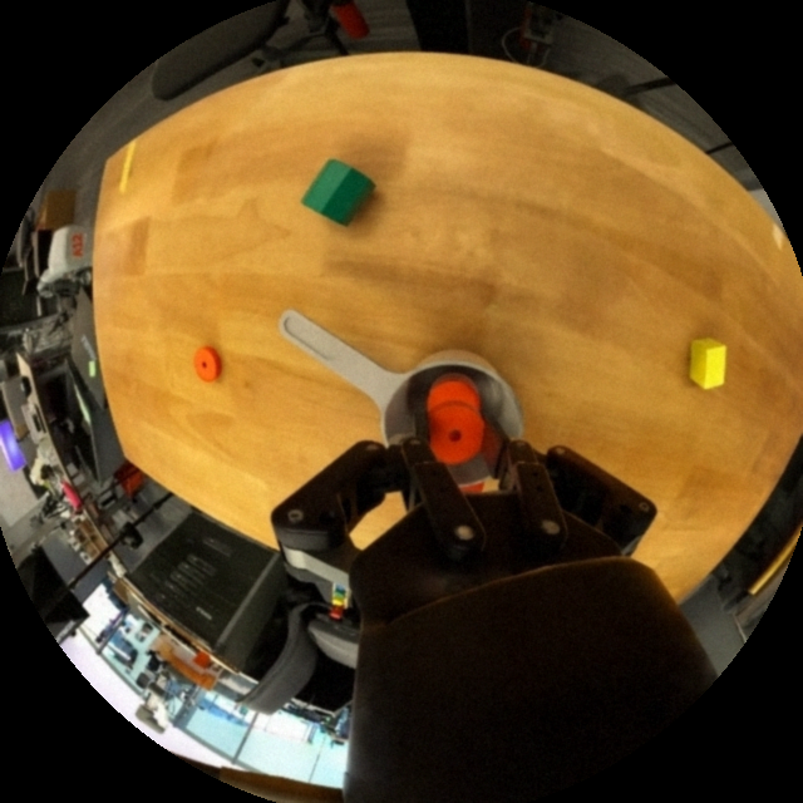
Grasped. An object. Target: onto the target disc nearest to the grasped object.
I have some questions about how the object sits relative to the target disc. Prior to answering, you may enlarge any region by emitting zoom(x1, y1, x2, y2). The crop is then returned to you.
zoom(400, 350, 530, 480)
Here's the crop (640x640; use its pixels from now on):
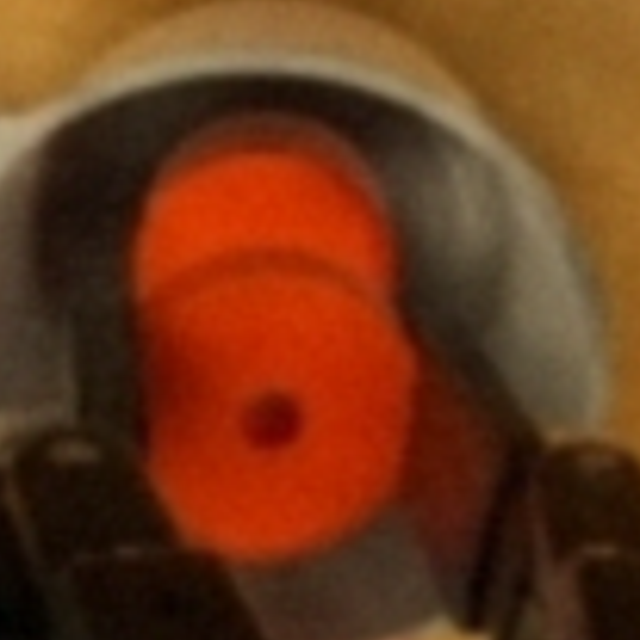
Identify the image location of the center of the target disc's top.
(264,275)
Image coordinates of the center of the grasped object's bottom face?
(257,386)
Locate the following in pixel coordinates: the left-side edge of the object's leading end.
(102,384)
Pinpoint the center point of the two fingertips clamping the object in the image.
(260,376)
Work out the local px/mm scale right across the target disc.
7.0
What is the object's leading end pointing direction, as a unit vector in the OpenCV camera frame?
[0.02, -0.36, 0.93]
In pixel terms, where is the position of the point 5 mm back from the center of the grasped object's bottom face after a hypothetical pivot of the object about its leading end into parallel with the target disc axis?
(255,406)
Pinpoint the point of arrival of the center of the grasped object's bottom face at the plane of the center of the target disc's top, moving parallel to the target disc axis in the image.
(267,275)
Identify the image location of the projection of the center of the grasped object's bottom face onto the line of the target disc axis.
(254,386)
